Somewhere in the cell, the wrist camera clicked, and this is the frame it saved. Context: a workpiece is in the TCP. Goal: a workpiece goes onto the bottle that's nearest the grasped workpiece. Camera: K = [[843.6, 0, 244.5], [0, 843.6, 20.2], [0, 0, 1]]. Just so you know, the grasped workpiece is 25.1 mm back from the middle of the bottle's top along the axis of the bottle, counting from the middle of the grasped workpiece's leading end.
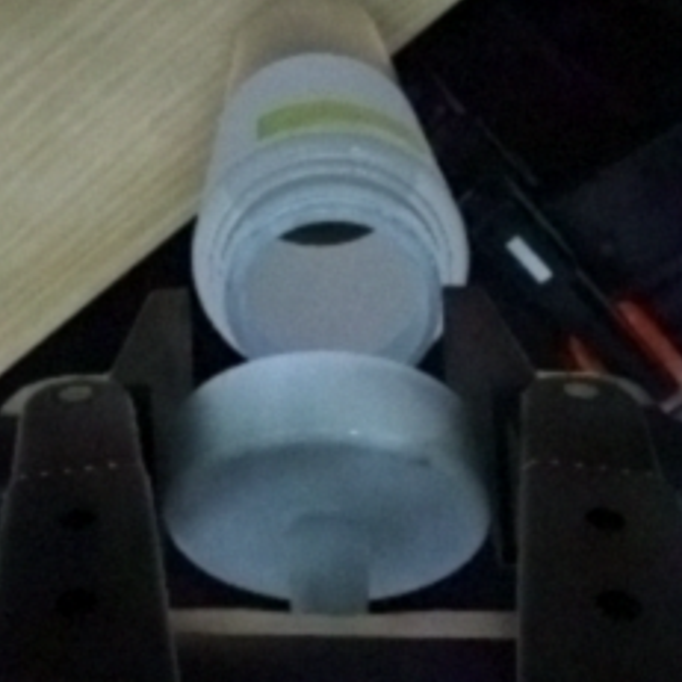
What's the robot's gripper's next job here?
Tilt the workpiece's tail end 20 degrees to the near side, pivoting on its leading end. Move the workpiece 3 mm right and 4 mm to the near side. Then guide it straight on.
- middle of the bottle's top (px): (333, 308)
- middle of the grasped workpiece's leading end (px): (322, 444)
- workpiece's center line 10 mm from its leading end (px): (325, 523)
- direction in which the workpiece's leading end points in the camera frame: [0.04, -0.54, 0.84]
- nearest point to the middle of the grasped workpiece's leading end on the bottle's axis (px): (344, 415)
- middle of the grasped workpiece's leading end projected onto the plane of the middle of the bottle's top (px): (315, 333)
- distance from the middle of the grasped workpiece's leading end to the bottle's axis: 5 mm
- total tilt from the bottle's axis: 20 degrees
